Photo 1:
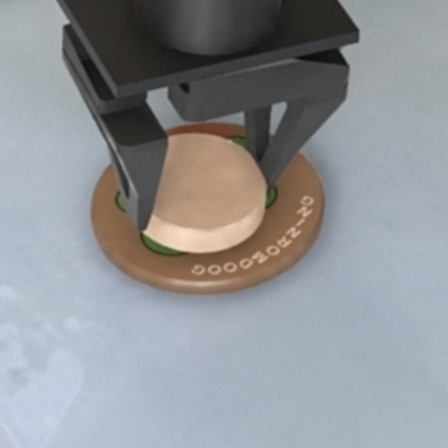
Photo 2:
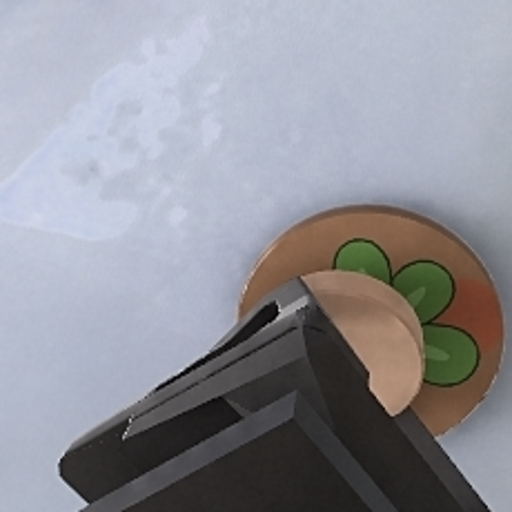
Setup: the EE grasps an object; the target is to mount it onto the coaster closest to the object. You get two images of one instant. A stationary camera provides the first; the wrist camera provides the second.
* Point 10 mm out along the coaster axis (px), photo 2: [367, 354]
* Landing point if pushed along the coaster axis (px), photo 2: [342, 331]
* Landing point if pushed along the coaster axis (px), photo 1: [196, 214]
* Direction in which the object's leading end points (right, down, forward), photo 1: [-0.12, 0.73, 0.67]
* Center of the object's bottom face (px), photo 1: [195, 204]
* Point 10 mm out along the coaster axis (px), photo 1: [206, 182]
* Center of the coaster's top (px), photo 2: [368, 339]
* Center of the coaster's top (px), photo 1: [207, 199]
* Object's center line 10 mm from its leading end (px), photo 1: [197, 187]
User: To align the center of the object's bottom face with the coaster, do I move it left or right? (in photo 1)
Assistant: Right
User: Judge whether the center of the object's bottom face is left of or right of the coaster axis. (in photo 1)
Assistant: Left
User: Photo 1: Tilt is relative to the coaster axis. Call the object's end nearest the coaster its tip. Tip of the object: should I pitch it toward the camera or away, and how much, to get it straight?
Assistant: Toward, 2.7°
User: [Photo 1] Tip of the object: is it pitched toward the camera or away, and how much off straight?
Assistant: Away, 2.7°
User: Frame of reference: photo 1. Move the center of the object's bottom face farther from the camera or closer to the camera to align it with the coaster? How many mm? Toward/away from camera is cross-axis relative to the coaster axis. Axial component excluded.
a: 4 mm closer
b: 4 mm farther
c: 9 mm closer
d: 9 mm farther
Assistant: d
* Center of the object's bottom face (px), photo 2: [341, 339]
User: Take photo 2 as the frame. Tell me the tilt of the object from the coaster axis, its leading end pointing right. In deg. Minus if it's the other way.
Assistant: 0.4
